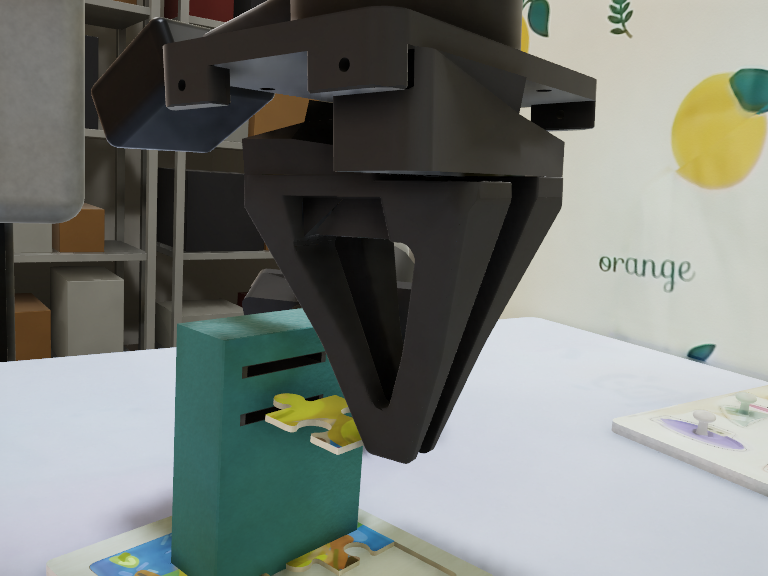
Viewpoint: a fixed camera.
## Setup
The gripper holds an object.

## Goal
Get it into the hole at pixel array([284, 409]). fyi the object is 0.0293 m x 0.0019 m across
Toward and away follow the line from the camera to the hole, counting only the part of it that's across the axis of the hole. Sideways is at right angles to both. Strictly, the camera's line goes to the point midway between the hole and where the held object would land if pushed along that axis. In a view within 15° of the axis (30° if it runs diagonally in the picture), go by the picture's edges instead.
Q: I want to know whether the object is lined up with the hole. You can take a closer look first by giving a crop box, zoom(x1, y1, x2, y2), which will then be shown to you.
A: zoom(150, 260, 410, 520)
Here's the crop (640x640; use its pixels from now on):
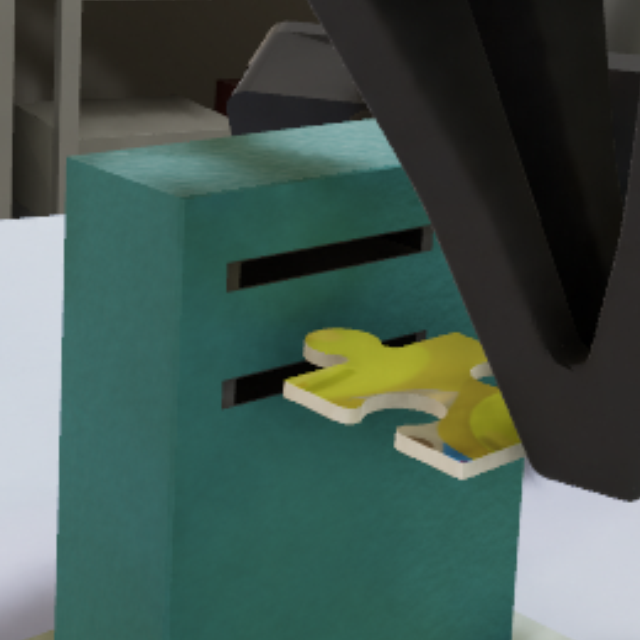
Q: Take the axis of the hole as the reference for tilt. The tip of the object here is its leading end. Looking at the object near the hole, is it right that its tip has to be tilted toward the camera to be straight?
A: No
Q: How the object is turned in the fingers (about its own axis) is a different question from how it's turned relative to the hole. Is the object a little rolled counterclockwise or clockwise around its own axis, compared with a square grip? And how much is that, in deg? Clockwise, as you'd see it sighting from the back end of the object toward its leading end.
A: Clockwise, 1.4°
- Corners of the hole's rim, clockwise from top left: [235, 379], [416, 333], [415, 357], [234, 404]
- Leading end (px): [316, 337]
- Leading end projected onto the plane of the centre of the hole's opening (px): [298, 330]
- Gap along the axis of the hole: 3.8 mm
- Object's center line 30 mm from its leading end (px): [489, 412]
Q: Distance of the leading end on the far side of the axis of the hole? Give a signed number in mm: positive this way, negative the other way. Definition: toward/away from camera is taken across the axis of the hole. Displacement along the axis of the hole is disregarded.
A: -8.0
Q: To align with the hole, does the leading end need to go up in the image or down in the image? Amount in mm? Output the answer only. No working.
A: Down, 2.8 mm
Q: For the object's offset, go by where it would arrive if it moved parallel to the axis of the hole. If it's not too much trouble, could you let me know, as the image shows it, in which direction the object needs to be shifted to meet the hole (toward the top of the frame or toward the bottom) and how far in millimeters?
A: Toward the bottom of the frame, 2.8 mm
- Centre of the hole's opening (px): [329, 367]
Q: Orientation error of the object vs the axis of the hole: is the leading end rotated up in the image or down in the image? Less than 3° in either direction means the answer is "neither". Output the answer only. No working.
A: neither
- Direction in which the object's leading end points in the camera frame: [-0.77, -0.19, 0.61]
